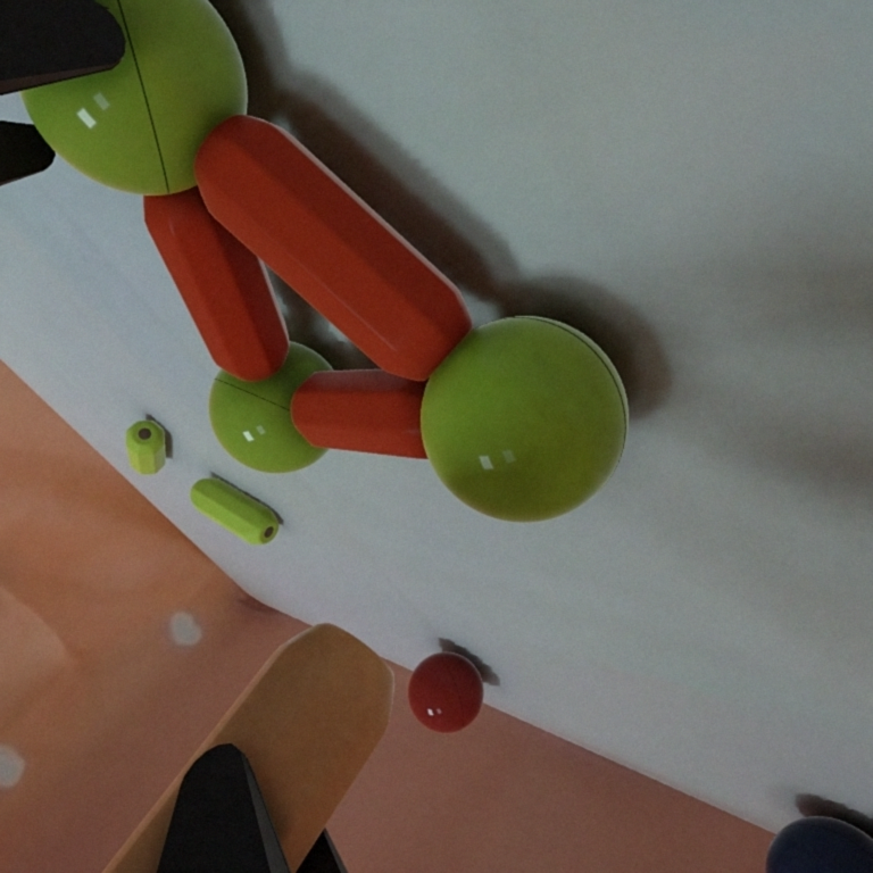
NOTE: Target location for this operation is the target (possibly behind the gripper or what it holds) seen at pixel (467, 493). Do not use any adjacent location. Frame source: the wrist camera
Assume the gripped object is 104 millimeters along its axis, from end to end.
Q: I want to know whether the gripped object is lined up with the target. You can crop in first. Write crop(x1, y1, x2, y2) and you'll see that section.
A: crop(250, 380, 630, 760)
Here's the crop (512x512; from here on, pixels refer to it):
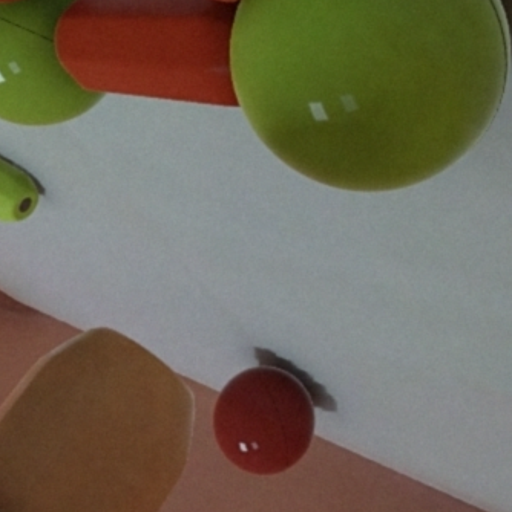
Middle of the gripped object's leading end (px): (280, 173)
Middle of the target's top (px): (292, 153)
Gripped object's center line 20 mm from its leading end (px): (182, 311)
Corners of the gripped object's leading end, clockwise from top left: (186, 137), (249, 91), (390, 215), (307, 241)
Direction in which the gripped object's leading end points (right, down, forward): [0.54, -0.69, 0.48]
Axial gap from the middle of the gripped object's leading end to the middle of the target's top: 2.3 mm
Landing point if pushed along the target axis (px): (291, 159)
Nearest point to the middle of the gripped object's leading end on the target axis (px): (282, 167)
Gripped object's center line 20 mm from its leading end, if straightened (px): (178, 310)

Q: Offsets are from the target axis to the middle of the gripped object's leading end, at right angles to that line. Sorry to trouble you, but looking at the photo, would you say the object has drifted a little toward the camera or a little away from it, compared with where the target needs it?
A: away

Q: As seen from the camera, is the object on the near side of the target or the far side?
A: far

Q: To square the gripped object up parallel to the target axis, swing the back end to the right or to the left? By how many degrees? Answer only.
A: 1° left

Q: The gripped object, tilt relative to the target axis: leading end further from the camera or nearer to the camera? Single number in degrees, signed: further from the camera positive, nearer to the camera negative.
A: 1

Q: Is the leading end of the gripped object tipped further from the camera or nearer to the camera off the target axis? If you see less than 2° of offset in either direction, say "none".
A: none

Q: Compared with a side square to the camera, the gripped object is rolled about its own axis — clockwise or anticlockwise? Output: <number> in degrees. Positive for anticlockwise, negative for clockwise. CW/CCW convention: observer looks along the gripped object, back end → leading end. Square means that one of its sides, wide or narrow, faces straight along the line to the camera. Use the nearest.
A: -13
